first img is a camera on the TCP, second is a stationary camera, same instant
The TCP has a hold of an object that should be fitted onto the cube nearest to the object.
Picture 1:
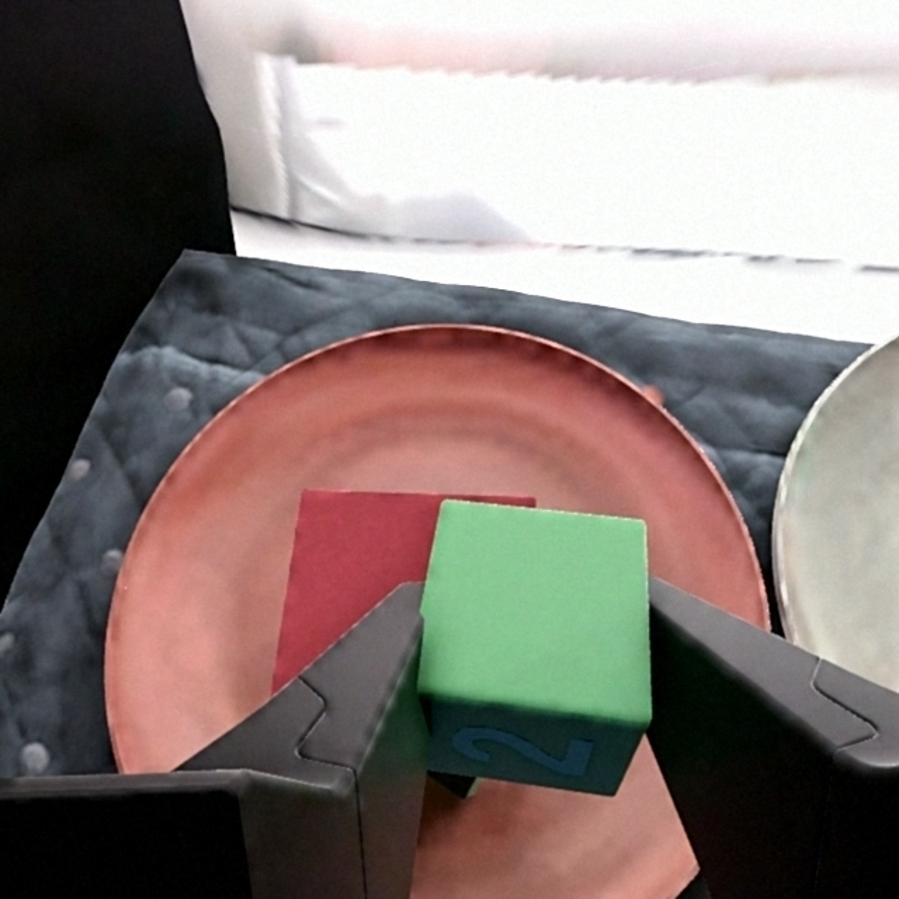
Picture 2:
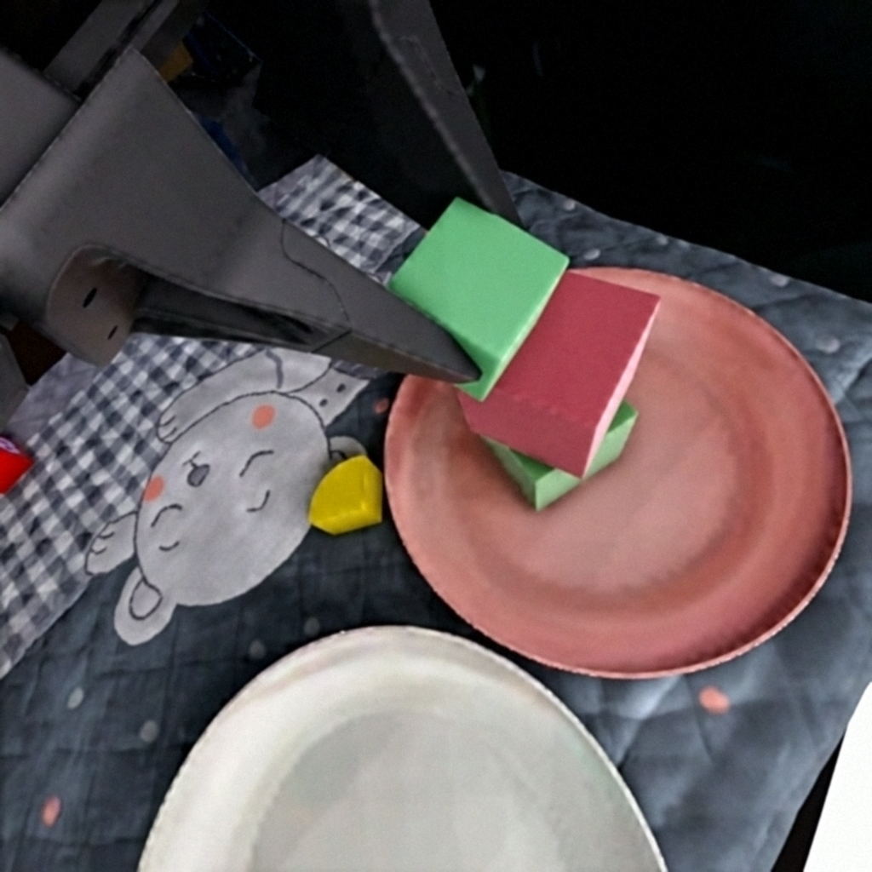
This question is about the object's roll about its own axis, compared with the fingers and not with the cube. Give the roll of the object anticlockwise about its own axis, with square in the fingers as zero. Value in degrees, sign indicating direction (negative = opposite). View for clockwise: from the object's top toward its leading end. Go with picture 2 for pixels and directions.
-10
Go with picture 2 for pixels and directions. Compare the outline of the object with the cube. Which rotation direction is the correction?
Counterclockwise
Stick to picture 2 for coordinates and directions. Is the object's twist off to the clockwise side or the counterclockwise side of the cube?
clockwise
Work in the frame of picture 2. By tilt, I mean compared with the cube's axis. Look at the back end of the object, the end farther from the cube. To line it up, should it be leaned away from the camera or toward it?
Away
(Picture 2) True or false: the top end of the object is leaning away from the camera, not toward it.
False
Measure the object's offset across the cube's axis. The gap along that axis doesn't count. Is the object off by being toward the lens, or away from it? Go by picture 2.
Toward the lens, 12 mm.
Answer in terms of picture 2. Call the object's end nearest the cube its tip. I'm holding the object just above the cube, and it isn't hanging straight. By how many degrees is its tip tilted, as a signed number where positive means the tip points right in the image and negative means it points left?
-14°
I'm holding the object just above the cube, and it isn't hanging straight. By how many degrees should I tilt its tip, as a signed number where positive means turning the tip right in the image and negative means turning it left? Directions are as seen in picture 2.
14°
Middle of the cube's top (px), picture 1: [406, 611]
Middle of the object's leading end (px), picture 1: [523, 689]
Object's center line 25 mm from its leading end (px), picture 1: [533, 610]
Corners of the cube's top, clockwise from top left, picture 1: [299, 487], [537, 494], [532, 758], [260, 740]
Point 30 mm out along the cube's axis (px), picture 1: [379, 573]
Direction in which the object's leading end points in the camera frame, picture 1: [0.03, 0.66, 0.75]
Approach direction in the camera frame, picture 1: [0.08, 0.40, 0.91]
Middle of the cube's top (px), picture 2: [552, 332]
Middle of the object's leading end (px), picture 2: [465, 333]
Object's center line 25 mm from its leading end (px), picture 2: [477, 281]
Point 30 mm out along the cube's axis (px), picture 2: [555, 260]
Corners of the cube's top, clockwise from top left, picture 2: [516, 255], [663, 294], [597, 427], [446, 368]
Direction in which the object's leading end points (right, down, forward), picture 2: [-0.04, 0.23, 0.97]
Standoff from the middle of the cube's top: 21 mm
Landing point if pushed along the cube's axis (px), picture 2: [475, 373]
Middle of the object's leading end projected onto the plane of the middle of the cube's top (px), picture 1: [522, 701]
